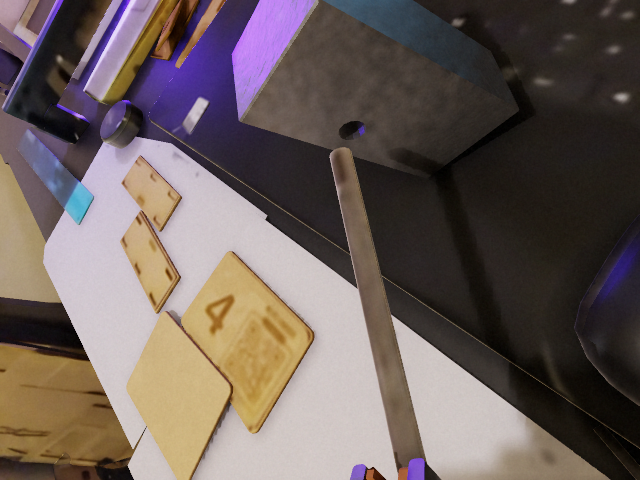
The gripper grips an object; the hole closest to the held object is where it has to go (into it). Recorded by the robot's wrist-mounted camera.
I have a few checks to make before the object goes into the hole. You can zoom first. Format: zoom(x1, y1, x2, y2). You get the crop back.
zoom(230, 80, 390, 240)
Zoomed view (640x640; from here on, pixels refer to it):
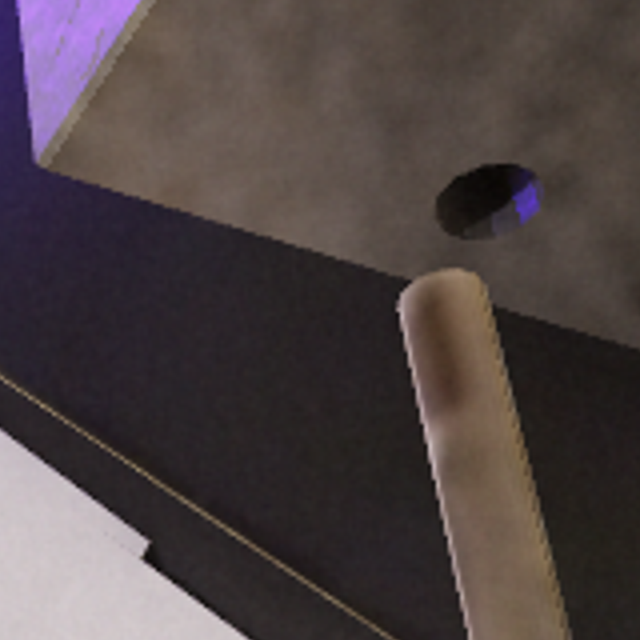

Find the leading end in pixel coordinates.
[441, 297]

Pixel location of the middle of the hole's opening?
[488, 202]

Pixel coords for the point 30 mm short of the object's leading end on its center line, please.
[510, 595]

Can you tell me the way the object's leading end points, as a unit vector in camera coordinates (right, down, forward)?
[-0.17, -0.90, 0.41]

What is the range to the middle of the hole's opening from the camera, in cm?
16.0 cm

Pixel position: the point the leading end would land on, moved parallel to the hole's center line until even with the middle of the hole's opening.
[415, 186]

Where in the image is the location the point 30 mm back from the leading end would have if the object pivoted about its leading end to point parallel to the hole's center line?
[510, 592]

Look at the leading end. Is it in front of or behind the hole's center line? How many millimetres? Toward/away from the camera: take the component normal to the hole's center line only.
in front, 5.1 mm

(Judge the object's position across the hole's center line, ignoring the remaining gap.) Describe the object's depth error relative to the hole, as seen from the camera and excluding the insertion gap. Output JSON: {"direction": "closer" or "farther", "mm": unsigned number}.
{"direction": "closer", "mm": 5.1}

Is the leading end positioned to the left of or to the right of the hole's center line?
left

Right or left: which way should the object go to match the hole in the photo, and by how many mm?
Right, 6.2 mm

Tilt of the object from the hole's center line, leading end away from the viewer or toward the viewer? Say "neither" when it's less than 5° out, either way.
neither

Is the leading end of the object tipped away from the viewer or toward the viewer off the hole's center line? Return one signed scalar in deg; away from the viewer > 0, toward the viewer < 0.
-1
